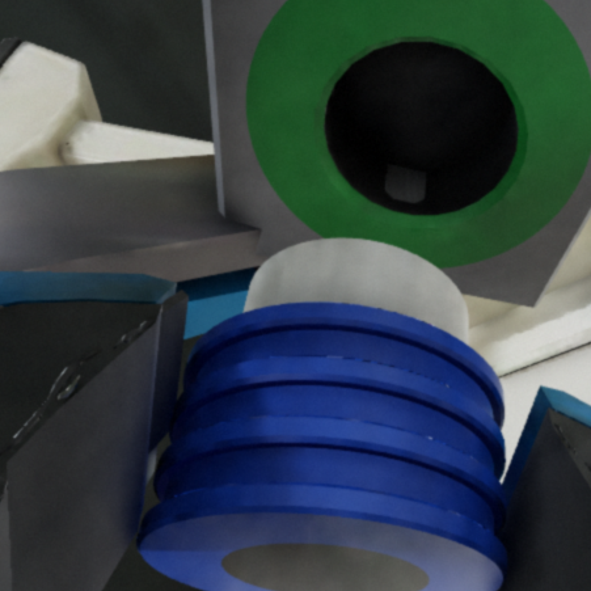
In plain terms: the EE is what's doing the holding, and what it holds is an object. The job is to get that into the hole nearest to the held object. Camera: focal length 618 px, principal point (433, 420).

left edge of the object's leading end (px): (250, 301)

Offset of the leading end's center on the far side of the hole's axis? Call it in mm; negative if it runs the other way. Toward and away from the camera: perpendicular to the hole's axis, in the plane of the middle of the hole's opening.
4.4

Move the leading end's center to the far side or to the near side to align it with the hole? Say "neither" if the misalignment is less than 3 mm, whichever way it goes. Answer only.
near side

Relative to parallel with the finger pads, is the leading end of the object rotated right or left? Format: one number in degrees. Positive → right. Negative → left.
-1
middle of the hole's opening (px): (419, 145)
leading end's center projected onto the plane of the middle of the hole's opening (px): (376, 162)
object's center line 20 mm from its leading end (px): (345, 432)
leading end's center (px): (360, 313)

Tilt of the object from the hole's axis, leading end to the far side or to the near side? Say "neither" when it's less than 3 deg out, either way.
neither
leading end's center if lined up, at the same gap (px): (410, 298)
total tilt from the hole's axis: 1 deg
